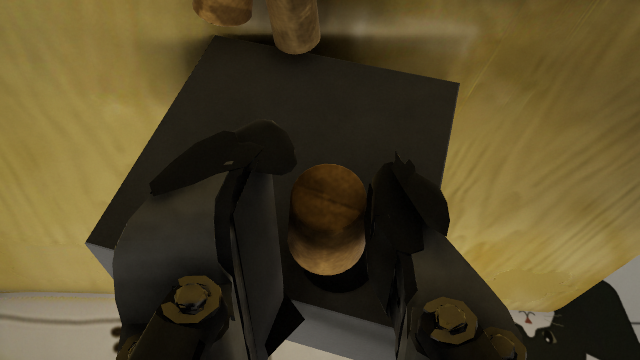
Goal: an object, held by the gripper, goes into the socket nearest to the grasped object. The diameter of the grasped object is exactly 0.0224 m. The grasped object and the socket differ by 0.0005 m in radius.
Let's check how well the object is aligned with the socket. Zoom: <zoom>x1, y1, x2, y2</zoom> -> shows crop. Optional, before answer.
<zoom>180, 120, 420, 360</zoom>
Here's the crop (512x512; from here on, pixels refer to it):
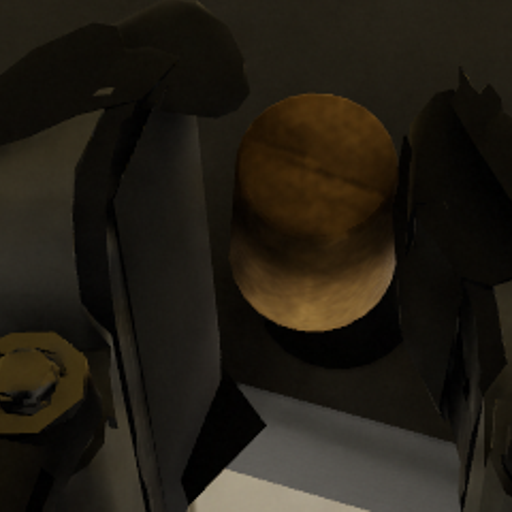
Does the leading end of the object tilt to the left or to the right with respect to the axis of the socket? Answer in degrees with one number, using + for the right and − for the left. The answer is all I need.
-1
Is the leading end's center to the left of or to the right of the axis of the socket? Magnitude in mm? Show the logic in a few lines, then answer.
Leading end at (312, 250), socket at (337, 292)
Gap along the axis ≈ 12.5 mm
Pushed straight in, it lands at (311, 292)
Its miss has a component of 25.6 px to the left
Scale that way ≈ 6.92 px/mm
Offset = 25.6 / 6.92 = 3.7 mm
Answer: 3.7 mm left
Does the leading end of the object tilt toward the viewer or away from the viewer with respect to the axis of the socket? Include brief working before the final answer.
If it were straight, the object would be seen about 29° from end-on
It's seen about 18° from end-on
Its tail end leans 29 - 18 = 11° toward the viewer, so its leading end points away from the viewer
Answer: Away
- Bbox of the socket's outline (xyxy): [256, 222, 418, 368]
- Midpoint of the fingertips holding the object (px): (312, 142)
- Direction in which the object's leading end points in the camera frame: [0.00, 0.41, 0.91]
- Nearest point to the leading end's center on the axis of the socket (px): (340, 250)
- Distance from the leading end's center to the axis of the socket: 3.7 mm
